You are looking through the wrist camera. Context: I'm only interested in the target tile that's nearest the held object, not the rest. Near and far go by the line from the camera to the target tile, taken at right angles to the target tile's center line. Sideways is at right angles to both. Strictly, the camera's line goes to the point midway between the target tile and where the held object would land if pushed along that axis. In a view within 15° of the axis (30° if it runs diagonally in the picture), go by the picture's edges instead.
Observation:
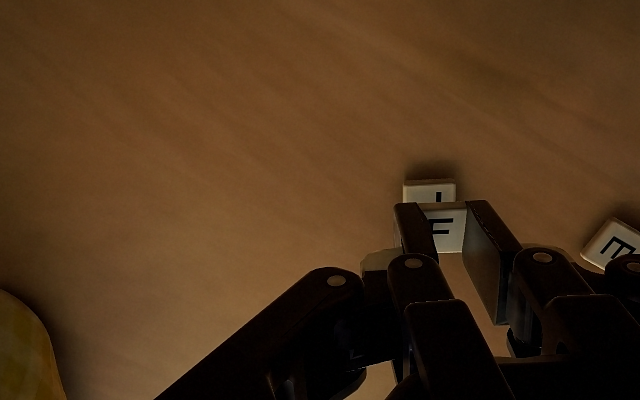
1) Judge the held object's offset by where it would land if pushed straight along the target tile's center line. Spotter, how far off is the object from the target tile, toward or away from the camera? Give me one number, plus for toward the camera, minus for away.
+5 mm
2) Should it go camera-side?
No.
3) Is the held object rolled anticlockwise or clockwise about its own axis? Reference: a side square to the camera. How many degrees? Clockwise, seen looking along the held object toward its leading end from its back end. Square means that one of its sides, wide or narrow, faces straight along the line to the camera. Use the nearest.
clockwise, 17°
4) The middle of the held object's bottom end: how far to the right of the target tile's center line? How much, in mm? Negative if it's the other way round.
0
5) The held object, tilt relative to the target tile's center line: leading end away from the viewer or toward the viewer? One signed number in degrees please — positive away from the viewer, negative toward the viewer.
-14
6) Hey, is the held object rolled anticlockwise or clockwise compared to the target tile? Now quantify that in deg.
clockwise, 1°
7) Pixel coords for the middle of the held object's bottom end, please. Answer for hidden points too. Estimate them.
(437, 224)
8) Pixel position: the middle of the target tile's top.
(429, 206)
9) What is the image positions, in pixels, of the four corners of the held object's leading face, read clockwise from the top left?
(409, 201), (470, 199), (463, 244), (406, 247)
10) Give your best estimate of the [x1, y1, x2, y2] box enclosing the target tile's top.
[403, 180, 457, 231]
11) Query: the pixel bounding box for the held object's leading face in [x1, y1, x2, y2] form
[406, 199, 470, 247]
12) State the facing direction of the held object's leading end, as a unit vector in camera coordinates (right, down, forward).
[-0.01, -0.61, 0.80]
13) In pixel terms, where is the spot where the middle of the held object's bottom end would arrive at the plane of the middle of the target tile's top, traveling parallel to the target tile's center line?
(424, 196)
